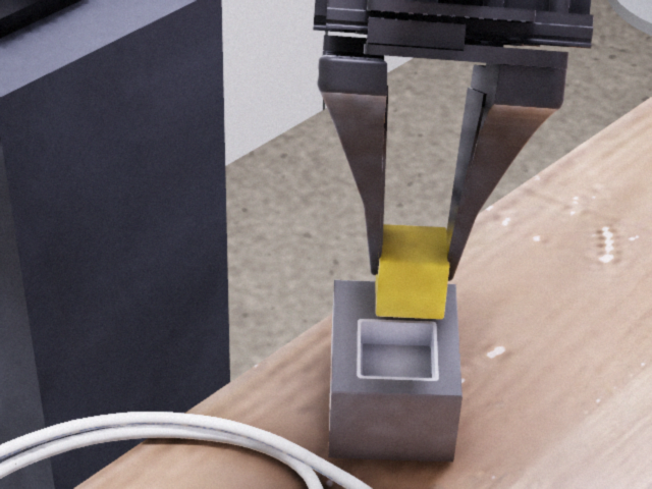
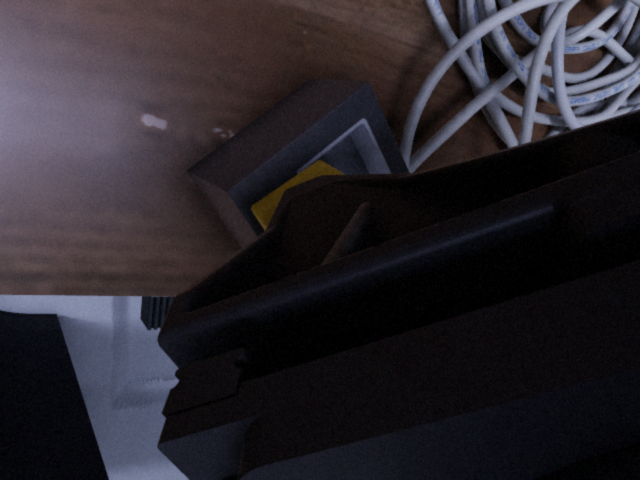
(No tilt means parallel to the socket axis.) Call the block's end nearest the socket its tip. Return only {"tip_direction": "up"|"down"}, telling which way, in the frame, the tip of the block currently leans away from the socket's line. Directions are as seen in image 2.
{"tip_direction": "up"}
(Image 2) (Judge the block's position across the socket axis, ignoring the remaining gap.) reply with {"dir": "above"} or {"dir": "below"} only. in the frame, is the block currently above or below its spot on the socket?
{"dir": "below"}
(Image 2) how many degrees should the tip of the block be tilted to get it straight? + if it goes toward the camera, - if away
+6°
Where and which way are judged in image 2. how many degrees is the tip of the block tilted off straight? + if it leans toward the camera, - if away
-6°
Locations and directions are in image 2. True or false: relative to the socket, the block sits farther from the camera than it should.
False
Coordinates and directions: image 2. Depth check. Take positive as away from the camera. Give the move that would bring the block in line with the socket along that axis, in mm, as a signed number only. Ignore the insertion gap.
+15
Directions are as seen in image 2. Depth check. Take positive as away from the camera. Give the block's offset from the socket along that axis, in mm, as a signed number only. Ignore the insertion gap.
-15
